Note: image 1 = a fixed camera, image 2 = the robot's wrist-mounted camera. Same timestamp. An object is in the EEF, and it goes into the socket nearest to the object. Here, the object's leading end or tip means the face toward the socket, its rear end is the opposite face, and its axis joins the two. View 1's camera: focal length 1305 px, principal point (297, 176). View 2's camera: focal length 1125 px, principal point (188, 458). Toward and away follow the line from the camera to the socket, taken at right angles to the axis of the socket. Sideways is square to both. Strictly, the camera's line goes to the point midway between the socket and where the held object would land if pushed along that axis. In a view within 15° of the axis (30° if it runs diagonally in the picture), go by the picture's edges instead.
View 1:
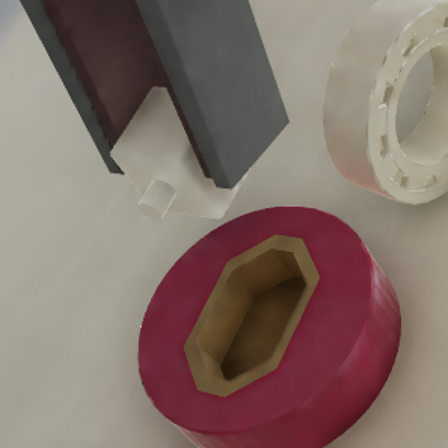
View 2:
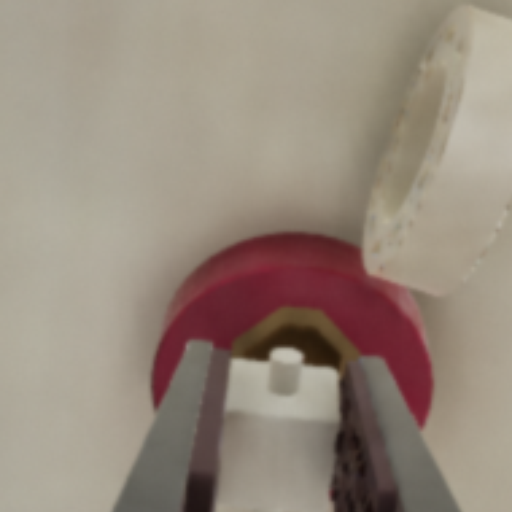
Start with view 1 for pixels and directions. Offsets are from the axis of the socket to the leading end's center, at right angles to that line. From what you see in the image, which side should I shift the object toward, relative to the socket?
The left
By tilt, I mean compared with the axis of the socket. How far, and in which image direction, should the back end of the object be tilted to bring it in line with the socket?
2° to the left
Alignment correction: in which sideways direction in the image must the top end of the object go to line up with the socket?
Left
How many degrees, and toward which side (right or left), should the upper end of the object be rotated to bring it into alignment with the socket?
2° to the left
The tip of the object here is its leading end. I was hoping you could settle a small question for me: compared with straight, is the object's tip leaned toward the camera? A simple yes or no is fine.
Yes
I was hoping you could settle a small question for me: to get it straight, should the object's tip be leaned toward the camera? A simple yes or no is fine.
No
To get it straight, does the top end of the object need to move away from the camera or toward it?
Toward
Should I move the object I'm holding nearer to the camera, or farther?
I should move it nearer.
